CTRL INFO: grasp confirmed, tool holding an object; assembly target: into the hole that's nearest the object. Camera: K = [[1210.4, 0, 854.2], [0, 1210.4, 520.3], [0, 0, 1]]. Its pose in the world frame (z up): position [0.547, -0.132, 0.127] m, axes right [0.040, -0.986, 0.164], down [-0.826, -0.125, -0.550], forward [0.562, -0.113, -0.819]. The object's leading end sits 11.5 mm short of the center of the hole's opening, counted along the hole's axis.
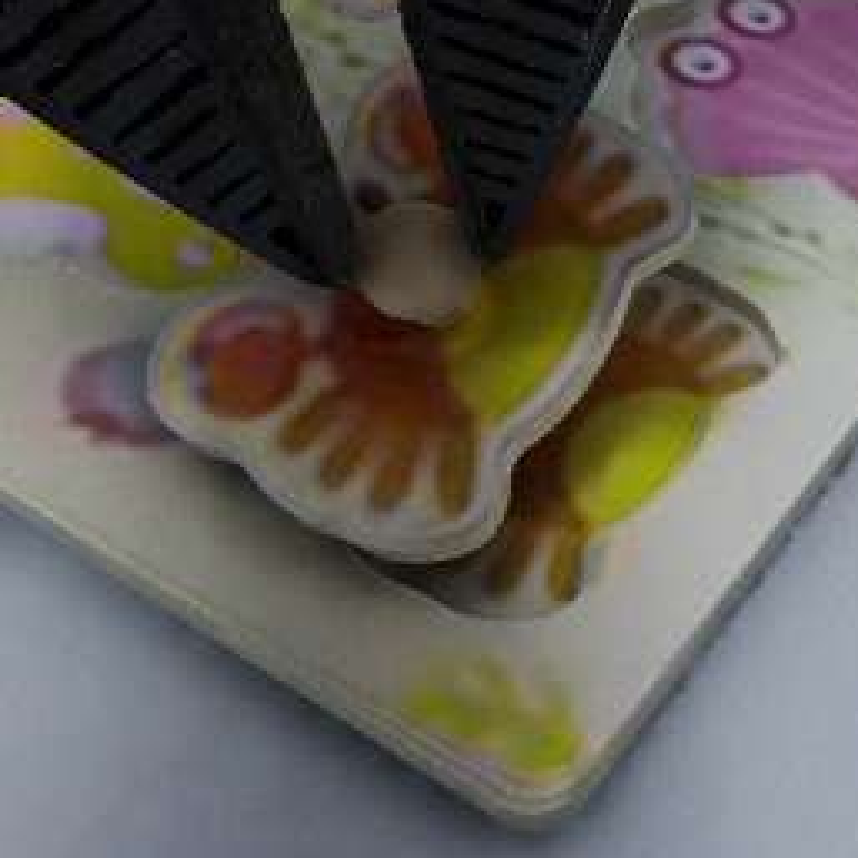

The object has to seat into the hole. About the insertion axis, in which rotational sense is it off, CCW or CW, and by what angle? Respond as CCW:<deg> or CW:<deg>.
CCW:4
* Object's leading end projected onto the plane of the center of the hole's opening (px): (446, 364)
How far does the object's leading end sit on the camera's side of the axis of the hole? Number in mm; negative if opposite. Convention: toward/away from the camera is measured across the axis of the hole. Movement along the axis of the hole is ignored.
-5.2
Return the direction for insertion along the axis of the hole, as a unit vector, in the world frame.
[0.00, 0.00, -1.00]
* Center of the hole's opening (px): (531, 389)
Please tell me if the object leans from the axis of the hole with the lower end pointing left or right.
Right
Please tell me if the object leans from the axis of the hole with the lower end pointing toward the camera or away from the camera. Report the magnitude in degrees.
13 deg away
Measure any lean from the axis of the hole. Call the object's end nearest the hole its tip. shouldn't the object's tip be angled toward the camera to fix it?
yes
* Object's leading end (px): (435, 299)
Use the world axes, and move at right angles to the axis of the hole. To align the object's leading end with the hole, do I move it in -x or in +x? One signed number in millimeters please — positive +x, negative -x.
-2.1
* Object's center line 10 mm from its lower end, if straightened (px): (425, 235)
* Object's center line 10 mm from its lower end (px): (409, 253)
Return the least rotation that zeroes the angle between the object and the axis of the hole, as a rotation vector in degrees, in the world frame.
[6, 15, 0]
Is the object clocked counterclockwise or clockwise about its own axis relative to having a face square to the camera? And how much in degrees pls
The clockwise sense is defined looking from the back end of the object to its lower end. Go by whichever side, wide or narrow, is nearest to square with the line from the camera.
30 deg counterclockwise
